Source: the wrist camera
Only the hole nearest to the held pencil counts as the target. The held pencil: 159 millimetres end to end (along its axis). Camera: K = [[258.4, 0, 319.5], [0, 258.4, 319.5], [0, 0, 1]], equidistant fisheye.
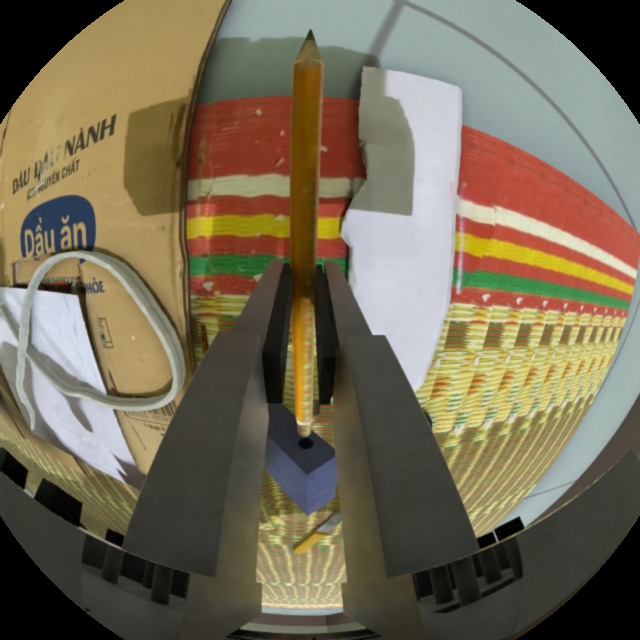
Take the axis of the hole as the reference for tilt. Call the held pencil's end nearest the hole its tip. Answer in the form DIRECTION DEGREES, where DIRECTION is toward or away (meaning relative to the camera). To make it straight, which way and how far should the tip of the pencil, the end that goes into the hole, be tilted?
toward 12

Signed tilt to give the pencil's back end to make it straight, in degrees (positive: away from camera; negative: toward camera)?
+12°

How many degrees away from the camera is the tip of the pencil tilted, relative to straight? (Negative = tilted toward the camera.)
12°

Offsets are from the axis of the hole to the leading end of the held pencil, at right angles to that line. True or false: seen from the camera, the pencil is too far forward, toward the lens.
True
